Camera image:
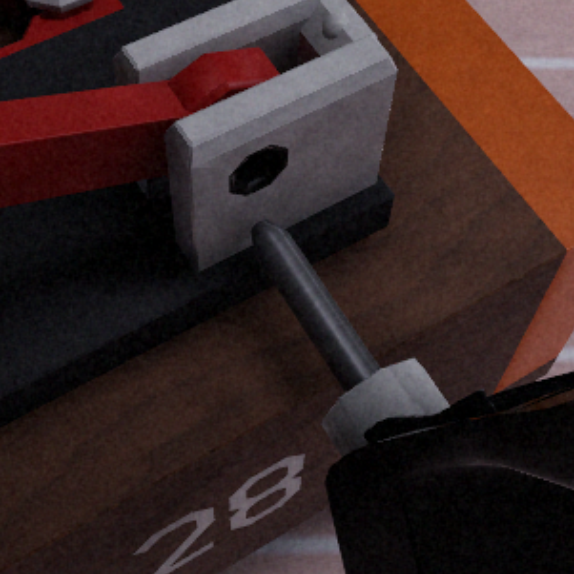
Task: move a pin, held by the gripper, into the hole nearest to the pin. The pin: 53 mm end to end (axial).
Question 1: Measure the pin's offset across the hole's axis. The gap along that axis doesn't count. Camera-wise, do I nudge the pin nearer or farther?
nearer

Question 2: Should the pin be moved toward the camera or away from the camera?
toward the camera

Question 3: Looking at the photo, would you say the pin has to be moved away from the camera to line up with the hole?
No

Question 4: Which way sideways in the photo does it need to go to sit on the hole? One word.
right

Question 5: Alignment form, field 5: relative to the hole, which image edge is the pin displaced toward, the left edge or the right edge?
Left edge
